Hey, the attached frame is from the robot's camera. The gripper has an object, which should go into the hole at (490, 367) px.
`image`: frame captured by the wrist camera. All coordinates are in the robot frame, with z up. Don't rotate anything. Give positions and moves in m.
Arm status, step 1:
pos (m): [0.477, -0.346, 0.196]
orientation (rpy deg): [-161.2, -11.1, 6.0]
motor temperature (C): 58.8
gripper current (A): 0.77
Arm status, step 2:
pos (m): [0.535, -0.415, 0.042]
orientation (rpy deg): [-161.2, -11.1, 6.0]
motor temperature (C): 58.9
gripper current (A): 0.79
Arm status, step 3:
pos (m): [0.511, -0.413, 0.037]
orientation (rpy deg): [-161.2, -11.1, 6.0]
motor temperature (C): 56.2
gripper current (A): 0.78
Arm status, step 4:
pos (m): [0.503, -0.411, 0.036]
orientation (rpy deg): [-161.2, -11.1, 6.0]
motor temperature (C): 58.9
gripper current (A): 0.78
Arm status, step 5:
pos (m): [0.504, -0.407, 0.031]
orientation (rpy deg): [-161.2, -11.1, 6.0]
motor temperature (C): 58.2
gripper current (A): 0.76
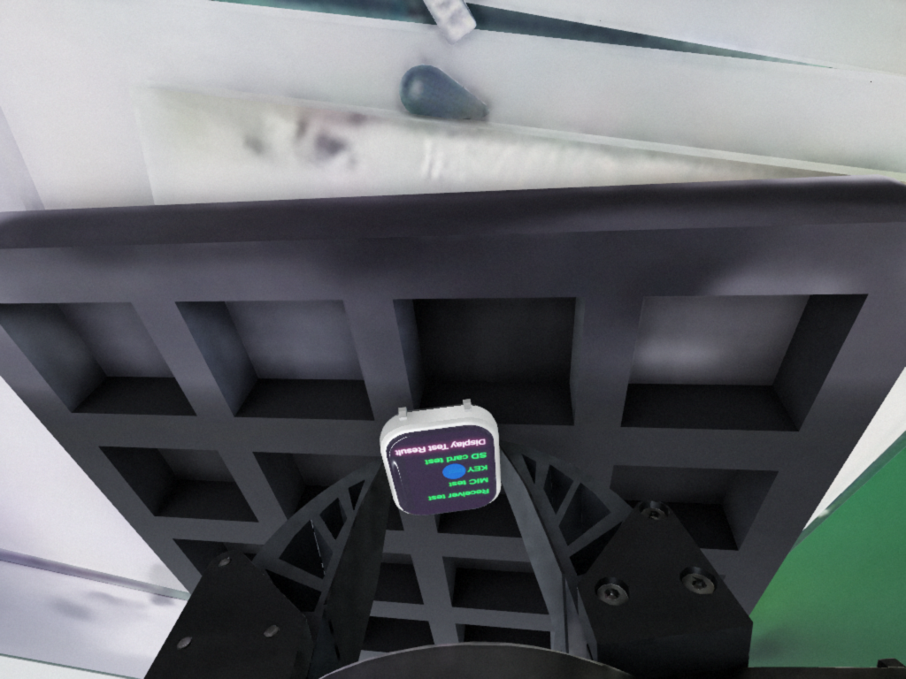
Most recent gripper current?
0.76 A
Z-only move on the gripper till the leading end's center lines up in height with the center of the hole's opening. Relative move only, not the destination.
[0.000, 0.000, -0.012]
